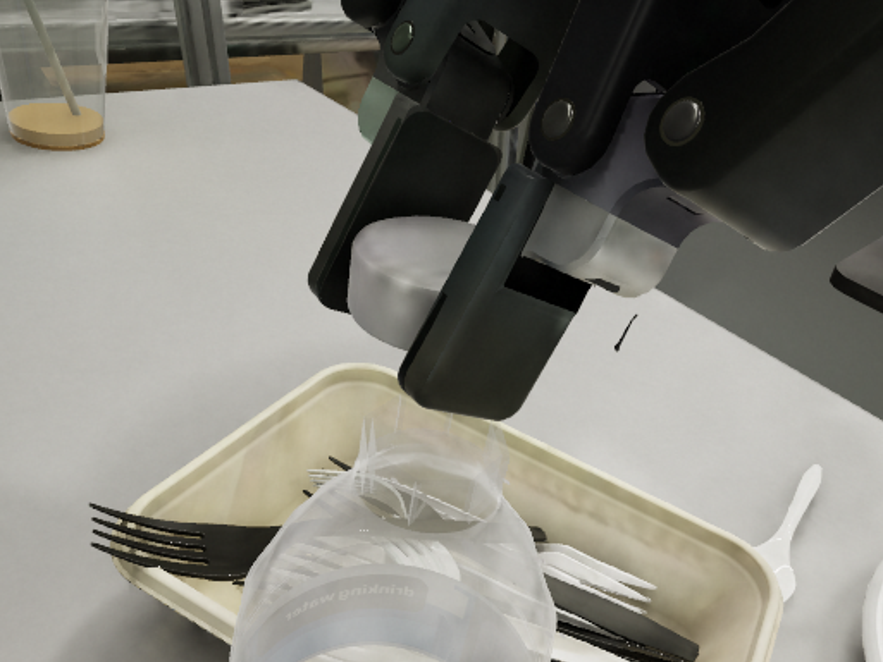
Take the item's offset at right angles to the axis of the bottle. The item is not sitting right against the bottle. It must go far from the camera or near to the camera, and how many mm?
Near to the camera, by 16.9 mm.
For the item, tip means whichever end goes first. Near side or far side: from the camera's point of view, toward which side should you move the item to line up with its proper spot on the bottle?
Near side
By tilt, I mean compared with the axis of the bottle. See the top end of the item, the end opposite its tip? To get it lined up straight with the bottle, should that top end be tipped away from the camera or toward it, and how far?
Toward the camera, 3 degrees.
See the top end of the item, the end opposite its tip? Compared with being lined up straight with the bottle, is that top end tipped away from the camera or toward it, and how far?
Away from the camera, 3 degrees.
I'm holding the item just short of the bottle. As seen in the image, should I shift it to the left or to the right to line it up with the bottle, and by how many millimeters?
To the right, 3.9 mm
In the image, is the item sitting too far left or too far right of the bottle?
Left
